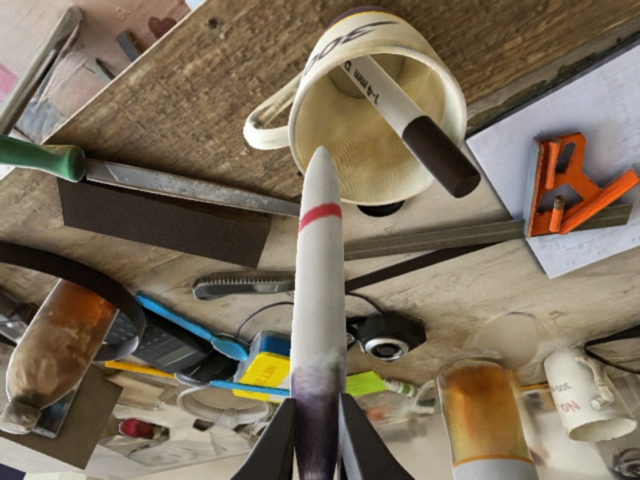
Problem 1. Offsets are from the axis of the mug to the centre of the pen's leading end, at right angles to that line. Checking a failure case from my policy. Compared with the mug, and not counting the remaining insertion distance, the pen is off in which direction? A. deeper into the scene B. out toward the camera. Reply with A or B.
B
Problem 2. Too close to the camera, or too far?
Too close.
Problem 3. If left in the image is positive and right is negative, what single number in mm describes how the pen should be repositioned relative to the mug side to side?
-25.2 mm
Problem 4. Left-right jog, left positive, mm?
-25.2 mm
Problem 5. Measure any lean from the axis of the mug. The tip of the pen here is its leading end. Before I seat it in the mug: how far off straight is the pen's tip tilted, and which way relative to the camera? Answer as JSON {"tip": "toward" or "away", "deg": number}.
{"tip": "toward", "deg": 6.0}
